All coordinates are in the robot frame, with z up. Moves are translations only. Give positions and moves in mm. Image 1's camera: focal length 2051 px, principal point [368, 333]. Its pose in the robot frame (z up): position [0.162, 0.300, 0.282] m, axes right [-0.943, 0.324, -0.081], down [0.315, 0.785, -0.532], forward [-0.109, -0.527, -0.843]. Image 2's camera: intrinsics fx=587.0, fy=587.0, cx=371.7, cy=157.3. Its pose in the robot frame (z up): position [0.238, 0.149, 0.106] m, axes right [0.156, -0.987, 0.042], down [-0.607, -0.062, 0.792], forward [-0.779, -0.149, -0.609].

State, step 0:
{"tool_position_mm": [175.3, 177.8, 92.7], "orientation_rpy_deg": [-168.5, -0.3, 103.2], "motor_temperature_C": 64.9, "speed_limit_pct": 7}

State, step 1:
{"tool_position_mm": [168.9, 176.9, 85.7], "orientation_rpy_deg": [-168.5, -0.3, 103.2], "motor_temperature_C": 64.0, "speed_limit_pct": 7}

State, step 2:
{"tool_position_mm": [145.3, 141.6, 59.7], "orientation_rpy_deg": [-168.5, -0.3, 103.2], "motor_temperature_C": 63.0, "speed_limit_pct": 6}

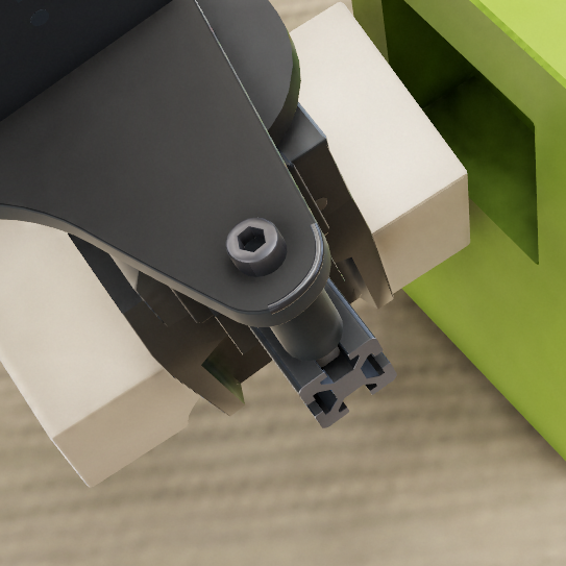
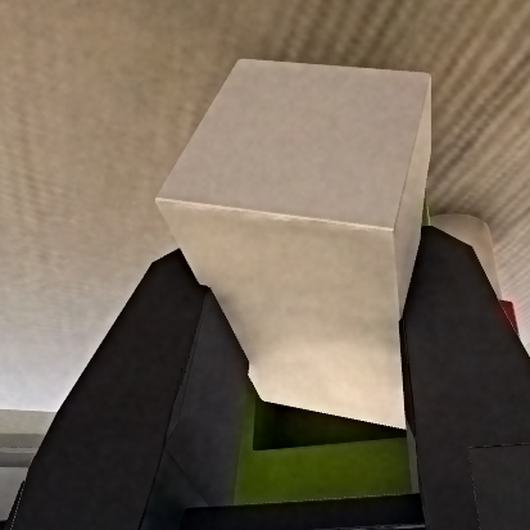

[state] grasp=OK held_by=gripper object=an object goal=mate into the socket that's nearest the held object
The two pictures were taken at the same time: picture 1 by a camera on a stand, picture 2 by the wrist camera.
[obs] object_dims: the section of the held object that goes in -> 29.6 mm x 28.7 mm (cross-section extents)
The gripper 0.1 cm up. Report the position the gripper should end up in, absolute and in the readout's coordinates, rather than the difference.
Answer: [145.3, 141.6, 60.7]
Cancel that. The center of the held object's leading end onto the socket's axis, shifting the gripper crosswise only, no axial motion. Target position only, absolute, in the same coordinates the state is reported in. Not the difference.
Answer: [143.7, 146.6, 61.1]
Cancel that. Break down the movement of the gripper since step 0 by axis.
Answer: [-30.0, -36.2, -33.0]
